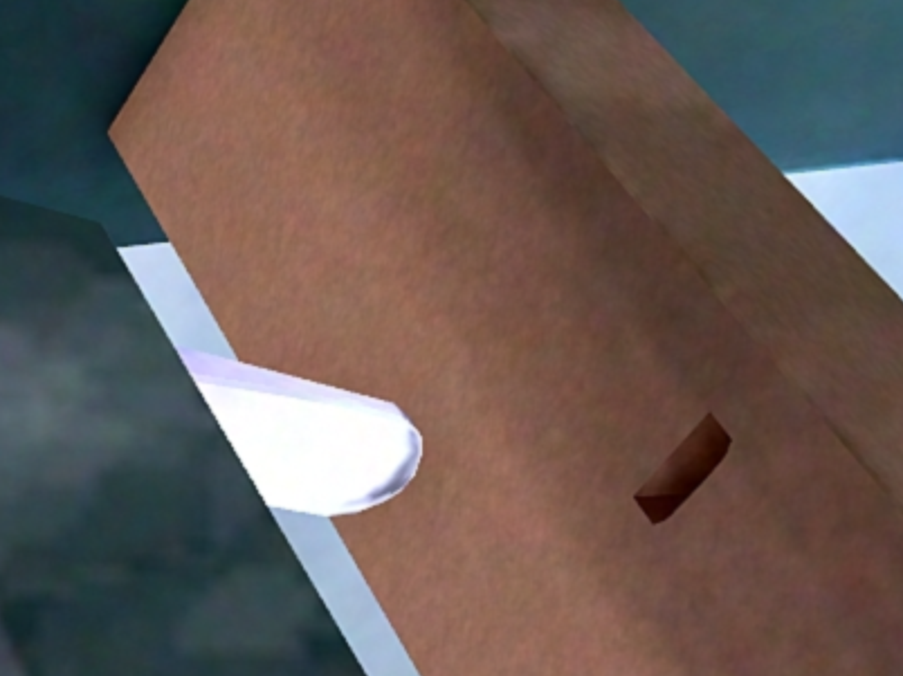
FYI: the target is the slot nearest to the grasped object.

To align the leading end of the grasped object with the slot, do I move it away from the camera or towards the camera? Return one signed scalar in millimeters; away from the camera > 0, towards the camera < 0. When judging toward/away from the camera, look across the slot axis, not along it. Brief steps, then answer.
Leading end at [401, 470], slot at [683, 471]
Gap along the axis ≈ 29.8 mm
Pushed straight in, it lands at [628, 463]
Its miss has a component of 54.4 px away from the camera
Scale that way ≈ 9.36 px/mm
Offset = 54.4 / 9.36 = 5.8 mm
Final answer: -5.8
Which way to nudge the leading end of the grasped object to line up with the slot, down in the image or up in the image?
Down
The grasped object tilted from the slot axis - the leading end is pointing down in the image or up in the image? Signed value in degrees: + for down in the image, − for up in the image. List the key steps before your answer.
Leading end at [401, 470]
10 mm back along its center line: [310, 453]
If it were straight, that would be at [308, 473]
The difference has a component of 19.7 px up in the image
At about 13.76 px/mm, that's 19.7 / 13.76 = 1.4 mm
Its back end leans asin(1.4 / 10) = 8° that way, so its leading end points down in the image
Final answer: 8
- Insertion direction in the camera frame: [0.74, 0.13, 0.66]
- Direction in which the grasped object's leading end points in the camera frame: [0.72, 0.27, 0.64]
